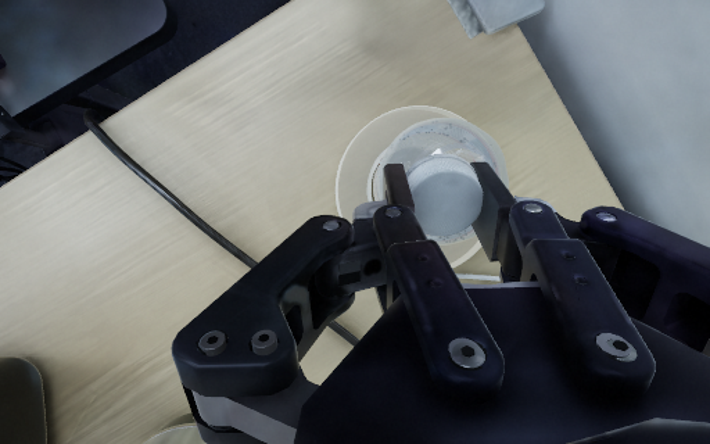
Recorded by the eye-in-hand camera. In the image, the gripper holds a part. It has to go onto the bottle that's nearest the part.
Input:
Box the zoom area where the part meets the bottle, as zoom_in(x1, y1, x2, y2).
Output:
zoom_in(320, 100, 500, 280)
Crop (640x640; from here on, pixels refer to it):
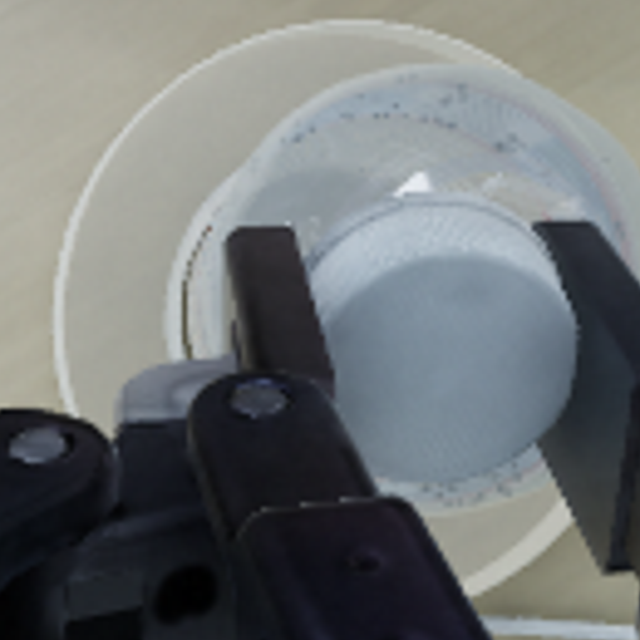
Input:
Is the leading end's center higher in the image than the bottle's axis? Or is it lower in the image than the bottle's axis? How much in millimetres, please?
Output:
4 mm lower
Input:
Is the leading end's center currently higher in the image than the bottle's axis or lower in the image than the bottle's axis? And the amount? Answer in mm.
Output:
4 mm lower
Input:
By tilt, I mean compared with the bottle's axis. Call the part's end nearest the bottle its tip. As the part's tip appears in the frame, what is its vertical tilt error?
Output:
Tip tilted up
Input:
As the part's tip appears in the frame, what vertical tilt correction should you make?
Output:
Tip tilted down
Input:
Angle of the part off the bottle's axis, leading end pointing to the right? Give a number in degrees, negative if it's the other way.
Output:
-2
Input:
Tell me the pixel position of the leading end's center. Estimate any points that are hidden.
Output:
(419, 316)
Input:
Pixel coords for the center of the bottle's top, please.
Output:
(507, 278)
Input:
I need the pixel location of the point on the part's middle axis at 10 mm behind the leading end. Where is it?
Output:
(438, 363)
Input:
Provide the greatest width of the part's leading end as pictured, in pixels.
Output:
280
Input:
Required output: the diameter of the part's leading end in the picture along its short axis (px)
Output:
237
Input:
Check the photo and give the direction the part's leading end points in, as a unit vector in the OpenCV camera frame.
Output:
[-0.02, -0.53, 0.85]
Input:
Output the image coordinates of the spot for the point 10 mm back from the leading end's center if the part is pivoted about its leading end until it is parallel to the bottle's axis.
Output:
(437, 315)
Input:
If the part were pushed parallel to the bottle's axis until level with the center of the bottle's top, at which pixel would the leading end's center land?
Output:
(399, 318)
